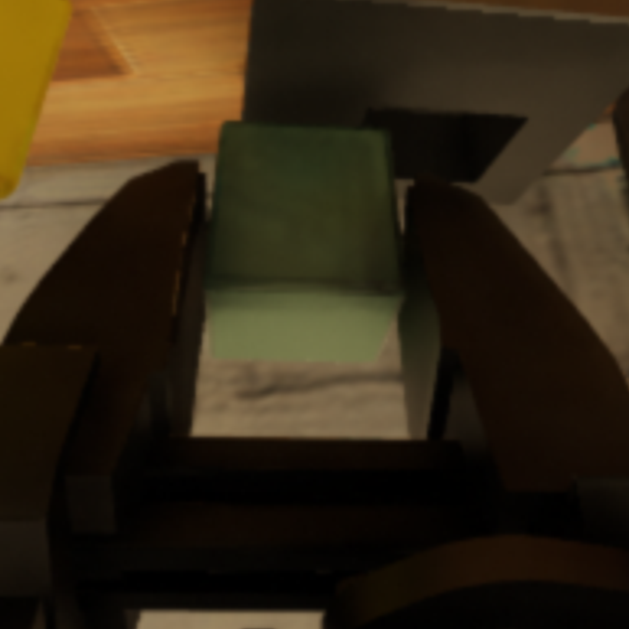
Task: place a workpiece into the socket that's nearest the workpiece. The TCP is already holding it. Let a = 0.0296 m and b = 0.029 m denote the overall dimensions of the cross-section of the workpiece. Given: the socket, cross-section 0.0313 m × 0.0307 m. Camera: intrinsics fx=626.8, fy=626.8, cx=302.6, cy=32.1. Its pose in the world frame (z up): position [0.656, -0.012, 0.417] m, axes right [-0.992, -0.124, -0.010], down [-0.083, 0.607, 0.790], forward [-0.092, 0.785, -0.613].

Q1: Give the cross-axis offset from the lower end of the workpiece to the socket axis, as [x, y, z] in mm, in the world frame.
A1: [-27.2, 4.6, 0.0]
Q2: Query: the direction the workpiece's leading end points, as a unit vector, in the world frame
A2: [-0.01, 0.15, -0.99]
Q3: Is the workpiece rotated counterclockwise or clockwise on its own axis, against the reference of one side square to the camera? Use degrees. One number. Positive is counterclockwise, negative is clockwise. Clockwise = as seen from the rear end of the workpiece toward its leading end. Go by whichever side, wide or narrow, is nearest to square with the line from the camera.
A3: -4
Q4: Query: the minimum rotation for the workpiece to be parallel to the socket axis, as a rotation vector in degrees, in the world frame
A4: [-9, -1, 0]
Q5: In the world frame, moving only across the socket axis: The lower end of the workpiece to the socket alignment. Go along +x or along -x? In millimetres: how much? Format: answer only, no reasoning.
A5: 27.2 mm -x
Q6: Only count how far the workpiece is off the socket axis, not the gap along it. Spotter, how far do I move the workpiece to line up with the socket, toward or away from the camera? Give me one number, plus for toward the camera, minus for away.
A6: -10.7 mm
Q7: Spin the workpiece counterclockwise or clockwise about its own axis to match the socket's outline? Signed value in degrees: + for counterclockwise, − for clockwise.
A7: -3
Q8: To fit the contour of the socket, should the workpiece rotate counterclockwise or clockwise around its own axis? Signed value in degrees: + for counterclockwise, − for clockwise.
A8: -3
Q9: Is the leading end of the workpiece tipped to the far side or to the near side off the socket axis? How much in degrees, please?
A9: 8° to the far side
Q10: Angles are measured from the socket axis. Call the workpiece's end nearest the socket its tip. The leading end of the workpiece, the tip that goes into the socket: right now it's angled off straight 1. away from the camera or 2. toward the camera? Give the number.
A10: 1
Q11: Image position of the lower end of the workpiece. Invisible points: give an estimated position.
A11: [300, 167]
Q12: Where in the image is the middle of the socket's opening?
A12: [427, 148]
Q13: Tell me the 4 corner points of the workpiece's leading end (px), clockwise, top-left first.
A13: [220, 116], [390, 124], [366, 211], [223, 205]
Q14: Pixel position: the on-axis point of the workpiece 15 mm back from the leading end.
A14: [299, 241]
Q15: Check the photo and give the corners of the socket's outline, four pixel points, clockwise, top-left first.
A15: [369, 104], [530, 116], [475, 184], [340, 175]
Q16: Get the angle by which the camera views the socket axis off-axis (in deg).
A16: 63
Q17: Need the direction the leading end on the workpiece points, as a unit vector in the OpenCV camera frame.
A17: [0.00, -0.69, 0.72]
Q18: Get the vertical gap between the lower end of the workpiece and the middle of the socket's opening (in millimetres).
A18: 8.4
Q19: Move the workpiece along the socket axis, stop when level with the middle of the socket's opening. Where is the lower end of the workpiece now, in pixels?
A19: [300, 128]
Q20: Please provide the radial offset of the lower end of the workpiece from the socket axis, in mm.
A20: 27.6
